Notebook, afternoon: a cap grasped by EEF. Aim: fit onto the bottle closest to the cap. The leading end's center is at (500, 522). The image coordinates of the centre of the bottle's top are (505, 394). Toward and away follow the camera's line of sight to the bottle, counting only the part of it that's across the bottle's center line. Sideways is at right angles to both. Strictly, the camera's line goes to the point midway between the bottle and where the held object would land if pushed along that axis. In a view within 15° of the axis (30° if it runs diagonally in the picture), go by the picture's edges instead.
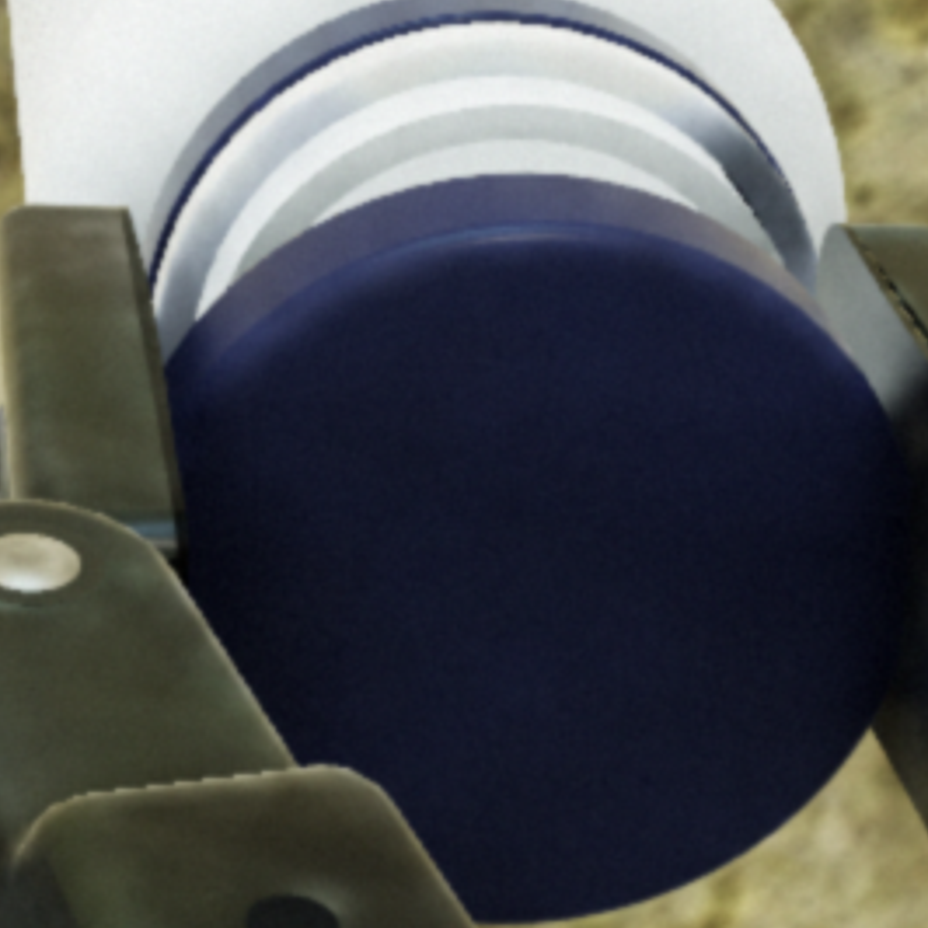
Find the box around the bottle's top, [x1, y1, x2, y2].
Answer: [200, 103, 810, 674]

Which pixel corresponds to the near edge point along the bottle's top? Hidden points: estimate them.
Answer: (394, 124)

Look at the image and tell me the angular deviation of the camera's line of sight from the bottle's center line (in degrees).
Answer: 26 deg

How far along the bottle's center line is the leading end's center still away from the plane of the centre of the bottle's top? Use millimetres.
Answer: 13.0 mm

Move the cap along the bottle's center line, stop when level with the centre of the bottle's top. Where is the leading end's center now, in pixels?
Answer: (457, 411)

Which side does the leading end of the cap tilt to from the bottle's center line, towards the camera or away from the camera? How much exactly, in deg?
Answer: Towards, 4 deg

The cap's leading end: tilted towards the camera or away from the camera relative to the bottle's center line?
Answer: Towards

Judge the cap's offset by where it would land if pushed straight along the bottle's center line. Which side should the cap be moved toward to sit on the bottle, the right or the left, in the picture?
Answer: right

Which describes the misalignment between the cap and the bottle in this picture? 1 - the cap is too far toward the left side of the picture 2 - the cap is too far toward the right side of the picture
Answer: 1

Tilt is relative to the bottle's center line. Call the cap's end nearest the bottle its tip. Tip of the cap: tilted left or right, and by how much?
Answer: Right by 2°

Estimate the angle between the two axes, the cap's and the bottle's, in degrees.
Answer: 5 deg
